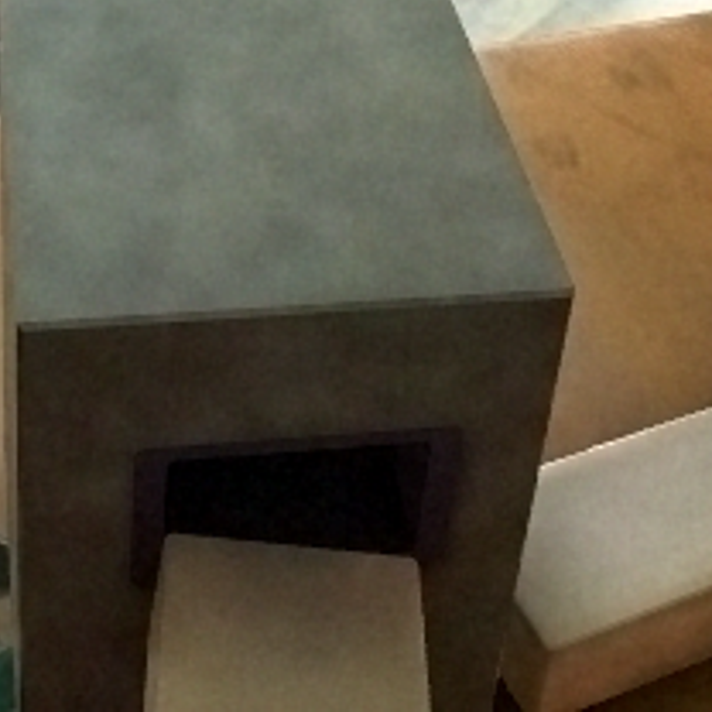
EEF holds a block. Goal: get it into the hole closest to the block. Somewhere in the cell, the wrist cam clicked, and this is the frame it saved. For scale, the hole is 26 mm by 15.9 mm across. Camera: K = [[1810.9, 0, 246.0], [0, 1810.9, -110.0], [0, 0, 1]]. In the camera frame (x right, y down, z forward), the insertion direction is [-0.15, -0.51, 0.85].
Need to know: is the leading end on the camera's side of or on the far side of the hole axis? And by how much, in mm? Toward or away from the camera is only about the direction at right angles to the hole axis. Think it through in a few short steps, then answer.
Leading end at (281, 590), hole at (295, 507)
Gap along the axis ≈ 5.1 mm
Pushed straight in, it lands at (273, 547)
Its miss has a component of 34.4 px away from the camera
Scale that way ≈ 6.69 px/mm
Offset = 34.4 / 6.69 = 5.1 mm
=> far side, 5.1 mm
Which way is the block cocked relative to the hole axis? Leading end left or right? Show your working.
Leading end at (281, 590)
10 mm back along its center line: (282, 681)
If it were straight, that would be at (299, 680)
The difference has a component of 16.9 px left
At about 10.77 px/mm, that's 16.9 / 10.77 = 1.6 mm
Its back end leans asin(1.6 / 10) = 9° that way, so its leading end points right
=> right
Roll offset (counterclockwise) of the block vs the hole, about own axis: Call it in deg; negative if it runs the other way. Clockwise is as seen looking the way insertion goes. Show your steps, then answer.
Across its leading end, its midline runs from (157, 577) to (405, 602)
Matched to the hole, that would run from (156, 584) to (407, 596)
So it's rolled about 5° clockwise
=> -5
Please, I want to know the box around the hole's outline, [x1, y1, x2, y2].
[161, 441, 431, 572]
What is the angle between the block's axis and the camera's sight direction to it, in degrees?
52°
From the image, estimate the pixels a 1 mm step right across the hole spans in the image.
10.1
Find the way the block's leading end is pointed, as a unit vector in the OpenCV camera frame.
[0.01, -0.52, 0.85]
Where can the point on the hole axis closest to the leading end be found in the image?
(304, 549)
